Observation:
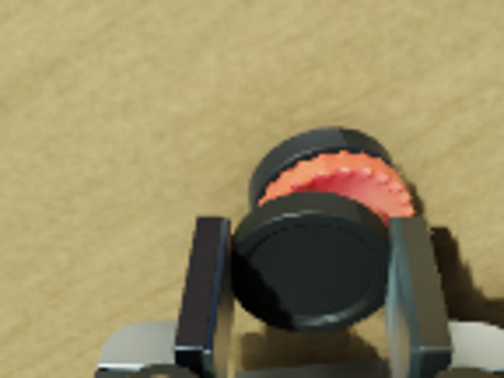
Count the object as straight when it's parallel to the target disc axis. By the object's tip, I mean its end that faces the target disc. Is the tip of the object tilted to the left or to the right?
The tip is tilted to the right.
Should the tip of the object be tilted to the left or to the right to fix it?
The tip should be tilted to the left.
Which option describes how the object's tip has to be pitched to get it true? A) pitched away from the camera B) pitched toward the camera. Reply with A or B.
B
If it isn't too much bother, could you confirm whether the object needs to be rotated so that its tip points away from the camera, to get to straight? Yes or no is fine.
No
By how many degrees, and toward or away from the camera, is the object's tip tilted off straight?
6 degrees, away from the camera.
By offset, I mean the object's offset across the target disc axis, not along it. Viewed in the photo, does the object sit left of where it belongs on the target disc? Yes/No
Yes
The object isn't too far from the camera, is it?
No, it isn't.
